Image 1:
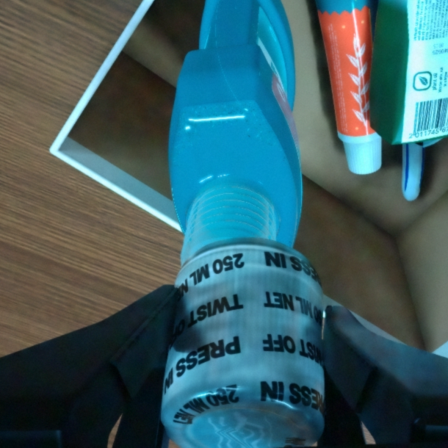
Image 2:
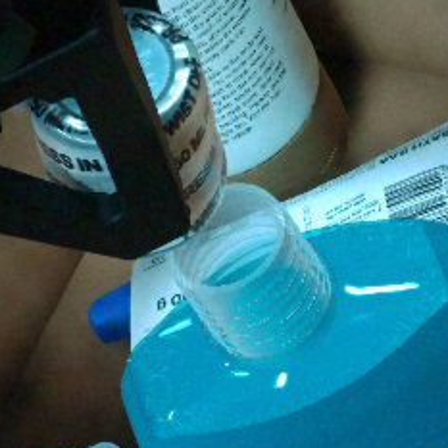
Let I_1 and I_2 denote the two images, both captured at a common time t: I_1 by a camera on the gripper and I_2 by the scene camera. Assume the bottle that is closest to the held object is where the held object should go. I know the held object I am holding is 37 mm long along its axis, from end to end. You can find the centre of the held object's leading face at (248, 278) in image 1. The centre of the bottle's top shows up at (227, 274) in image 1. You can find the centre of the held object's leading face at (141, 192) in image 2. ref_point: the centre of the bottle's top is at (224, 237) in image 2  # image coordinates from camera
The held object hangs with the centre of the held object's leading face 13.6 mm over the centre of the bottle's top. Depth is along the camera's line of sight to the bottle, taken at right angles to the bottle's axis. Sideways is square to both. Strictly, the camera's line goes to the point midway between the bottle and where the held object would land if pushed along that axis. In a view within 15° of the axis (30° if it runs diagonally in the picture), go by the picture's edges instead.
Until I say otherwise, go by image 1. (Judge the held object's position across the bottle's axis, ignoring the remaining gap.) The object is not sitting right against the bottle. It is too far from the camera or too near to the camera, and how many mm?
Too near to the camera, by 10.6 mm.
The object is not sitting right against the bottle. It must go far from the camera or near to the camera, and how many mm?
Far from the camera, by 10.6 mm.
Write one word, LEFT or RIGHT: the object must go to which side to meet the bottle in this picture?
LEFT
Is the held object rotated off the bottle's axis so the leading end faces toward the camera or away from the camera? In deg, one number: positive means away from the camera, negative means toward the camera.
-13
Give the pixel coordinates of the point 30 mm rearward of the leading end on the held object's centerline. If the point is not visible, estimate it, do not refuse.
(243, 402)
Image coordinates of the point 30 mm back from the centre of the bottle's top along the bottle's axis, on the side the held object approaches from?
(218, 363)
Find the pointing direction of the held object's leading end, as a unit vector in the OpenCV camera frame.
[0.03, -0.74, 0.67]
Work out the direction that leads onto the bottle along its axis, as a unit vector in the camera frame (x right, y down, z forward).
[0.03, -0.56, 0.83]
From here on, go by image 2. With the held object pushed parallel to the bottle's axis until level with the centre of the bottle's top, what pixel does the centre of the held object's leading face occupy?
(168, 230)
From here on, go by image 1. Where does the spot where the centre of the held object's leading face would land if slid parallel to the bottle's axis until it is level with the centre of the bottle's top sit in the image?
(250, 242)
